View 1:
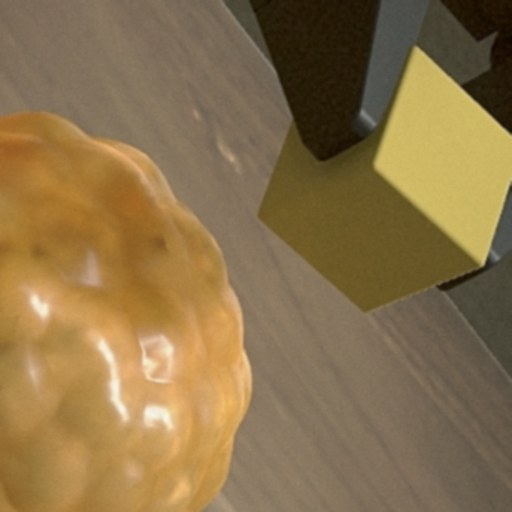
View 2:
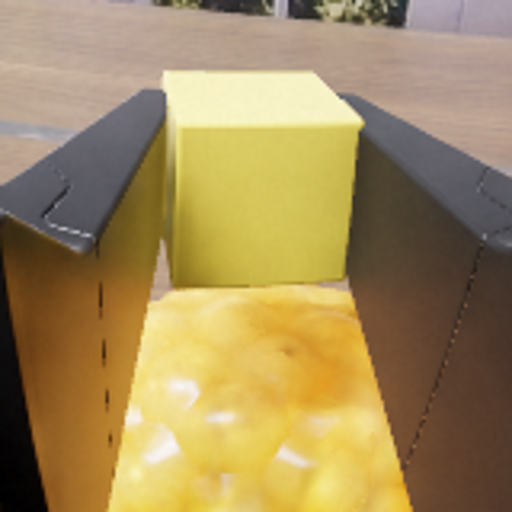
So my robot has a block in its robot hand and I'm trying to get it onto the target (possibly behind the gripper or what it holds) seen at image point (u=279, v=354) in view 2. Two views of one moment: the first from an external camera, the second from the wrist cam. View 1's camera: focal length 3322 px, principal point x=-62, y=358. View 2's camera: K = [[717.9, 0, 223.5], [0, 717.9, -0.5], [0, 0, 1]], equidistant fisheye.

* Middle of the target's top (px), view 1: x=168, y=248
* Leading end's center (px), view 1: x=331, y=206
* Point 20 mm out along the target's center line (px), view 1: x=262, y=197
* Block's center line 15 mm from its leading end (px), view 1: x=402, y=175
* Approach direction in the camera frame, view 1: [-0.66, 0.36, 0.65]
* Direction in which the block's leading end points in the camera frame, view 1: [-0.62, 0.27, 0.74]
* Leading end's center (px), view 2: x=245, y=246
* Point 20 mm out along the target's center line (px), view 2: x=291, y=267
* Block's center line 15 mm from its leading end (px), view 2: x=251, y=156
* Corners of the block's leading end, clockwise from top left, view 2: x=158, y=213, x=303, y=209, x=346, y=283, x=171, y=292
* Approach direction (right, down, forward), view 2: [-0.06, 0.96, 0.29]
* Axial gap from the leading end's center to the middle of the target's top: 26.2 mm
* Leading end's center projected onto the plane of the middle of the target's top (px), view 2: x=234, y=364
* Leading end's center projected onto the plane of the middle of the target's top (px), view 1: x=207, y=272
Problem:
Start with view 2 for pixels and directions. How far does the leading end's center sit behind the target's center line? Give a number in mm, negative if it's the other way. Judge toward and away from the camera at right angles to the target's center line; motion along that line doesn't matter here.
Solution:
-3.9
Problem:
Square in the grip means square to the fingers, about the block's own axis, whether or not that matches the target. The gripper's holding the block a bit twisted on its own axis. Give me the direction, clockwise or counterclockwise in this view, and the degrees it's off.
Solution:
Counterclockwise, 6°
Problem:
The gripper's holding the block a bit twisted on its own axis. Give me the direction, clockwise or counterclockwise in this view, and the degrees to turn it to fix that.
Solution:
Clockwise, 6°
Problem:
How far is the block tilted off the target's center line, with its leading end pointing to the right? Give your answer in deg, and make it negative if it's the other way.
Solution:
1
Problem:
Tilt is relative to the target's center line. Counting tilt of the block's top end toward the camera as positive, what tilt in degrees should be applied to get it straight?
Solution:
7°
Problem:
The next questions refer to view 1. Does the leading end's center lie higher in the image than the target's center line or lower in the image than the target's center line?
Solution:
Lower
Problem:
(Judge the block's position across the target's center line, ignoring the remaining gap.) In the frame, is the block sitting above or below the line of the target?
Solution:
Below
